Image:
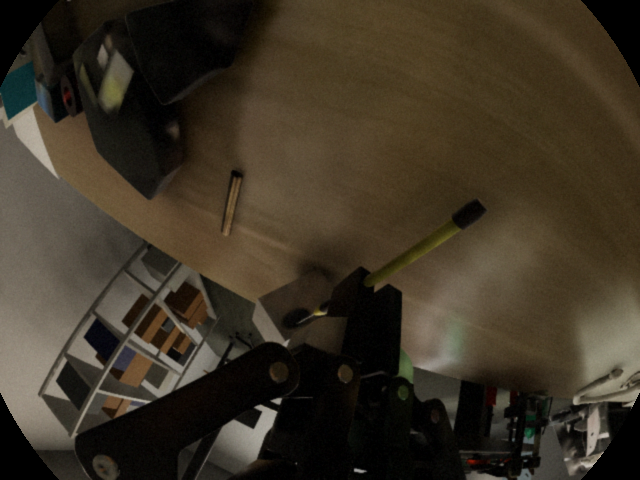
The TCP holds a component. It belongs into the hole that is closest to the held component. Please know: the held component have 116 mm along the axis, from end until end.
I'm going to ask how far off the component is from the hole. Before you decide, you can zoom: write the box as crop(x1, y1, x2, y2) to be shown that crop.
crop(260, 270, 360, 370)
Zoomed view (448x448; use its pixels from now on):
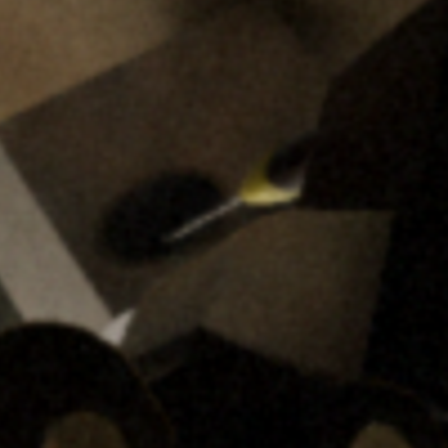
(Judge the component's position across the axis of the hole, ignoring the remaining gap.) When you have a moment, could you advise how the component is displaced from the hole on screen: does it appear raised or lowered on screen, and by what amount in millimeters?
Lowered, 5.9 mm
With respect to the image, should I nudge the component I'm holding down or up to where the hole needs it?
up
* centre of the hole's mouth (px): (163, 216)
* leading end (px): (159, 241)
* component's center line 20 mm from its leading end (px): (233, 201)
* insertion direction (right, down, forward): [-0.32, 0.58, 0.75]
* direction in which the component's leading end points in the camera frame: [-0.51, 0.51, 0.69]
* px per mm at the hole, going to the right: 7.1
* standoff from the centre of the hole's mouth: 6.6 mm
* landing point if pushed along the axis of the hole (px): (148, 255)
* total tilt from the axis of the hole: 12°
